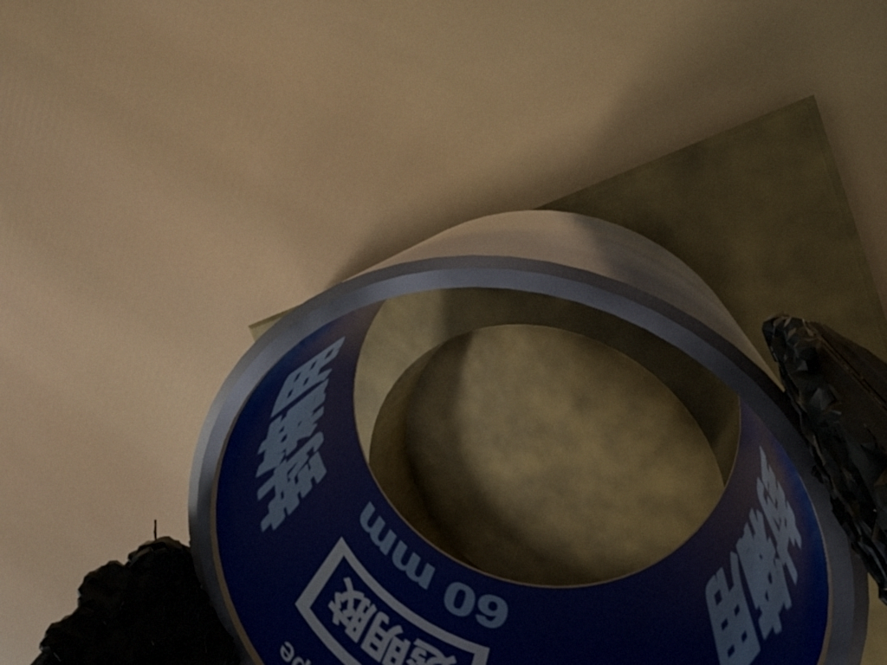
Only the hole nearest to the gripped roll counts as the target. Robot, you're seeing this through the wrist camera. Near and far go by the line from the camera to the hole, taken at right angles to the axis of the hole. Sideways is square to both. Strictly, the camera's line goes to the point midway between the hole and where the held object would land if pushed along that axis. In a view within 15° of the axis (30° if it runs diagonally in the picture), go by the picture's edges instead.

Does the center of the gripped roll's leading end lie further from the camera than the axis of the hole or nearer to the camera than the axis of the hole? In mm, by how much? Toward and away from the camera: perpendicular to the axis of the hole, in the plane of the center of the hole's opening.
nearer, 25 mm
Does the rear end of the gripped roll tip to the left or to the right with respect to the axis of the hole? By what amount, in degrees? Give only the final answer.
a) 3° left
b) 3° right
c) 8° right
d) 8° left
c
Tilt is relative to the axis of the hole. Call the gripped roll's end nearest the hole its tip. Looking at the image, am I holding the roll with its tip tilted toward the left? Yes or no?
Yes
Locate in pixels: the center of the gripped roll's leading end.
(533, 420)
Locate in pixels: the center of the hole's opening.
(529, 501)
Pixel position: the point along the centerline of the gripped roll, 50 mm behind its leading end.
(489, 575)
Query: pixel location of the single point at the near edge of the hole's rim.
(621, 352)
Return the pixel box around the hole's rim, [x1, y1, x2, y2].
[368, 325, 726, 660]
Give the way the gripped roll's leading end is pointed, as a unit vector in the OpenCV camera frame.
[0.24, -0.27, 0.93]
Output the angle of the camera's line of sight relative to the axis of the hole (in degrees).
32°
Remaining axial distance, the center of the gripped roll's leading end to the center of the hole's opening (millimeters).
14 mm
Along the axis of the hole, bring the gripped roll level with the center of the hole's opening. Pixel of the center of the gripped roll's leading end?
(549, 398)
